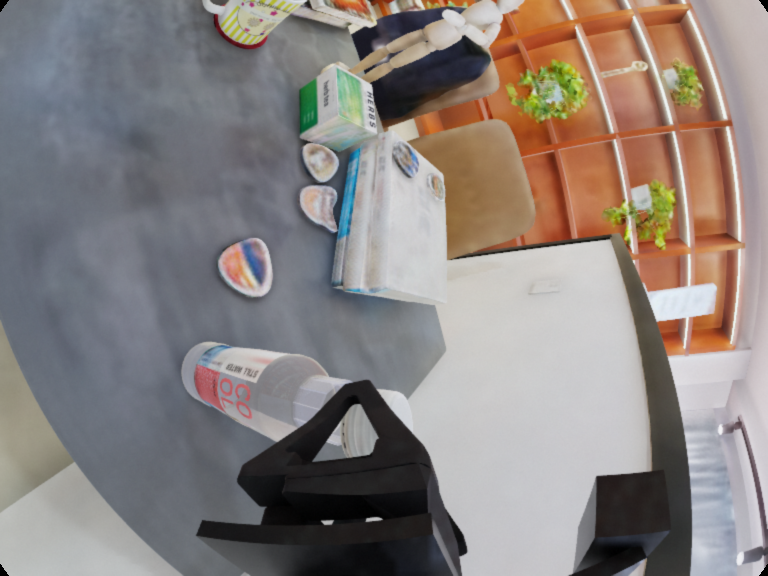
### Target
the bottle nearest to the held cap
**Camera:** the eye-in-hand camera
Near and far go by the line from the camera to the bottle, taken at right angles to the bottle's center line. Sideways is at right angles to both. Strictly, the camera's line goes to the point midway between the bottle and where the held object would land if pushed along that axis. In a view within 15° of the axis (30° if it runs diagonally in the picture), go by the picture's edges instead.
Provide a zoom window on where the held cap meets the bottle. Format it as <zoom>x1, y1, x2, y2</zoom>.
<zoom>260, 360, 430, 530</zoom>
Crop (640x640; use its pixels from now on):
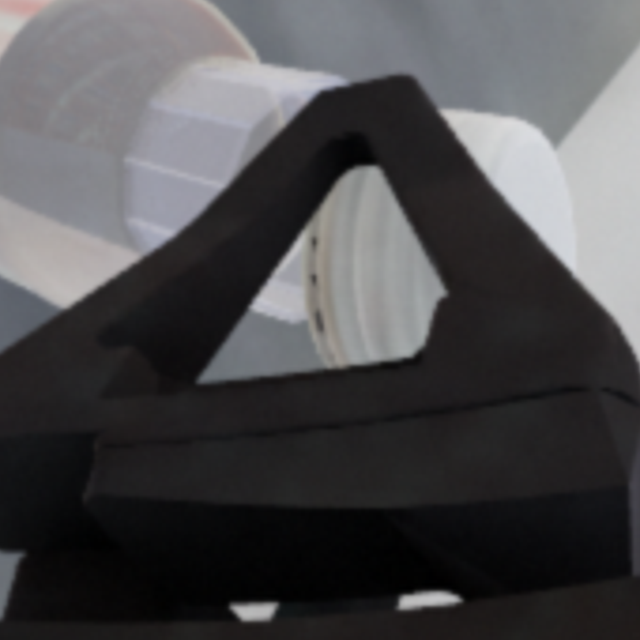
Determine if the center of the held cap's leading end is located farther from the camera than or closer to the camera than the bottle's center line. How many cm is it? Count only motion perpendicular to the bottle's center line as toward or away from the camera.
Farther, 0.77 cm
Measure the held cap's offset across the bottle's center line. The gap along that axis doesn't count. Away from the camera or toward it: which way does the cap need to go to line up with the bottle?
toward
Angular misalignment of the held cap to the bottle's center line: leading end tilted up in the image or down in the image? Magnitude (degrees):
Down, 11.4 degrees
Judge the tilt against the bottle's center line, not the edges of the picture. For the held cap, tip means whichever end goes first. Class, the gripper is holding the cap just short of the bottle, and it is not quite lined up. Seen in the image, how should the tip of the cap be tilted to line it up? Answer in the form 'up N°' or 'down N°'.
up 11.4°
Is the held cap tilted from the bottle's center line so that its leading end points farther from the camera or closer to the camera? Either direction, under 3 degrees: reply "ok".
Closer
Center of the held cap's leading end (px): x=369, y=258
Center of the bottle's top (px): x=315, y=200
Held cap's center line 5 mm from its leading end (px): x=401, y=259
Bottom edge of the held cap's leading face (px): x=361, y=390
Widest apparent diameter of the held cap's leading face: 264 px
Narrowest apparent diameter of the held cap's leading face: 126 px
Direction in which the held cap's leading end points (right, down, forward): [-0.92, 0.16, 0.36]
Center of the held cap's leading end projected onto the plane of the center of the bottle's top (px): x=340, y=251
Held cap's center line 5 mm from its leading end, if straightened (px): x=396, y=265
